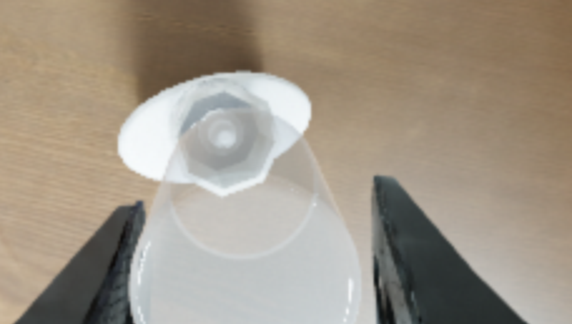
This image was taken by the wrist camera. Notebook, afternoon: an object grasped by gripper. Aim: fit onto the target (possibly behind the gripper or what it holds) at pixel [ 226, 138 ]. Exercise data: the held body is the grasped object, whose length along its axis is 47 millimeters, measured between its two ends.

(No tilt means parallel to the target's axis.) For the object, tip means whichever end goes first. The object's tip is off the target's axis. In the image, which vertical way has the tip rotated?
Up
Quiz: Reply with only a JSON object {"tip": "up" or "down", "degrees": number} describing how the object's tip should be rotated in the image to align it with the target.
{"tip": "down", "degrees": 8}
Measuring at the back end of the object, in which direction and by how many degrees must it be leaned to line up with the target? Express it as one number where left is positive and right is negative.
-4°
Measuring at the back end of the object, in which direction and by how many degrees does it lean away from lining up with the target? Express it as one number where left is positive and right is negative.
+4°
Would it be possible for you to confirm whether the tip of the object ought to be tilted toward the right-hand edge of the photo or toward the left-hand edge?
It ought to be tilted toward the left-hand edge.
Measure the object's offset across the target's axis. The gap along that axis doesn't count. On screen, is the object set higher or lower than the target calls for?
lower
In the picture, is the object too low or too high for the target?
It's too low in the picture.
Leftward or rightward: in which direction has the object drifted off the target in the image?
Rightward
